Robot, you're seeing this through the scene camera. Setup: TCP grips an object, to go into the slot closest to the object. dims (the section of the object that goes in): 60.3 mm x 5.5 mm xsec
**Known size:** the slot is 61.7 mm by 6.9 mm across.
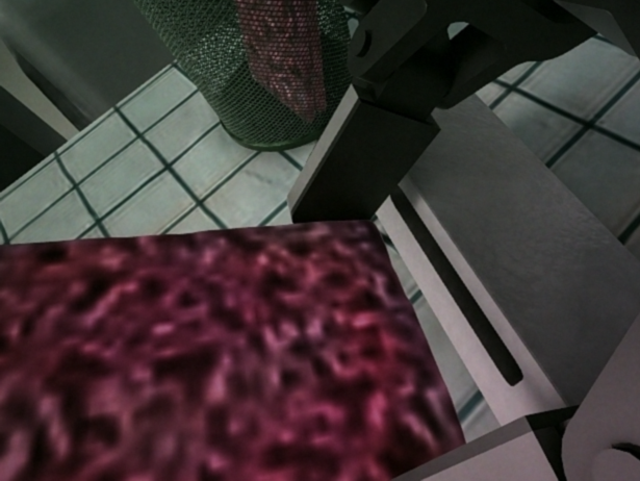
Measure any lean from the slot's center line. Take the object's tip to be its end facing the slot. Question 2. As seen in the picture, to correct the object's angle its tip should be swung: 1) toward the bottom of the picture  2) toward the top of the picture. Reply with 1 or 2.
2

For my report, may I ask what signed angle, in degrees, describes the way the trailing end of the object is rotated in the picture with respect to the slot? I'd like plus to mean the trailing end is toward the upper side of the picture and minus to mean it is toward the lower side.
+6°

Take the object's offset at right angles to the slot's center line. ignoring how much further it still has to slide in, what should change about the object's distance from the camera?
make it farther

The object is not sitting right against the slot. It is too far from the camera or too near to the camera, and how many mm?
Too near to the camera, by 6 mm.

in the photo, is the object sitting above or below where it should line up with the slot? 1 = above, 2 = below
2

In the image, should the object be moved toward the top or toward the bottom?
Top

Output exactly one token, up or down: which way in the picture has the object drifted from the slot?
down

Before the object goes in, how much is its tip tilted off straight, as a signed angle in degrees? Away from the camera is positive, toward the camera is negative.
-4°

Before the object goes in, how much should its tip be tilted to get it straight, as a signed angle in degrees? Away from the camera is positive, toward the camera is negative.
+4°
